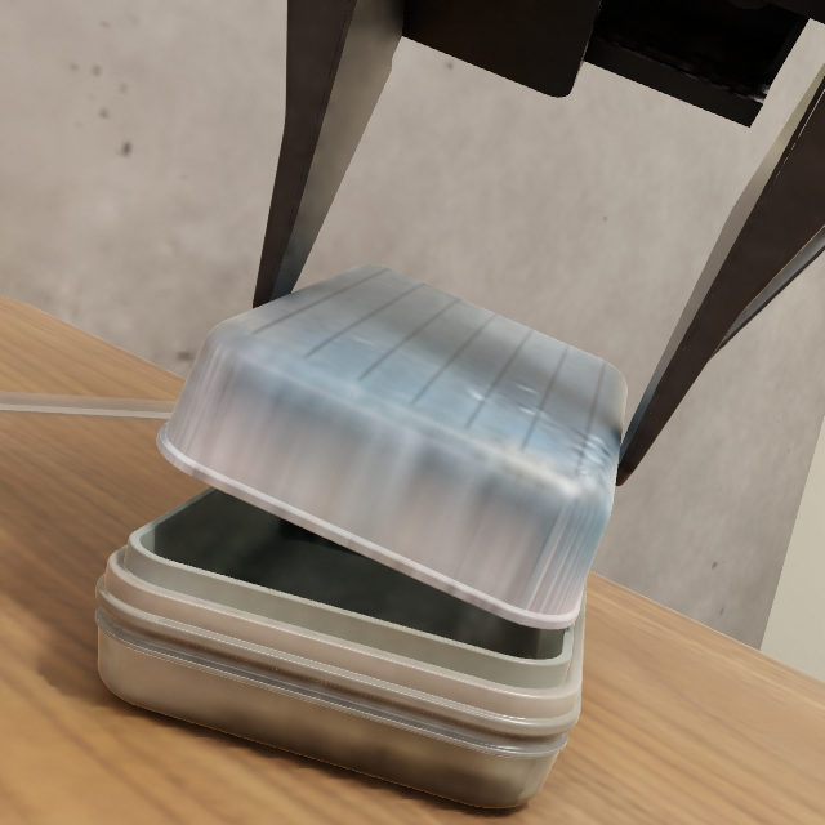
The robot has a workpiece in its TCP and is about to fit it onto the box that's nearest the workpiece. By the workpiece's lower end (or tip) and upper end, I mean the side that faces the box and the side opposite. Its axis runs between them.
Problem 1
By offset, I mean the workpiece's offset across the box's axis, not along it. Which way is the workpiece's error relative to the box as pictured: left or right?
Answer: Right

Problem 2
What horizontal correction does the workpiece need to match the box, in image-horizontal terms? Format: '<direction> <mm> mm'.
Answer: left 0.7 mm

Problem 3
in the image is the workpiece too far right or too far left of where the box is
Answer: too far right

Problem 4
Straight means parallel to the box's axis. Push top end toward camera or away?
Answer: away

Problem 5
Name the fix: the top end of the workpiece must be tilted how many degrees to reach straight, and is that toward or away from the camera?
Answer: 7 degrees away from the camera

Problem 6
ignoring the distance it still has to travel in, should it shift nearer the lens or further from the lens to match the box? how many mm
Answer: nearer the lens, 14.6 mm

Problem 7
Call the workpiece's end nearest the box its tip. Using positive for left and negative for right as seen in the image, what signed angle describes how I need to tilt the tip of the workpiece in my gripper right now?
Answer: -8°

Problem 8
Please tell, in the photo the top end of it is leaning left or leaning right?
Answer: right
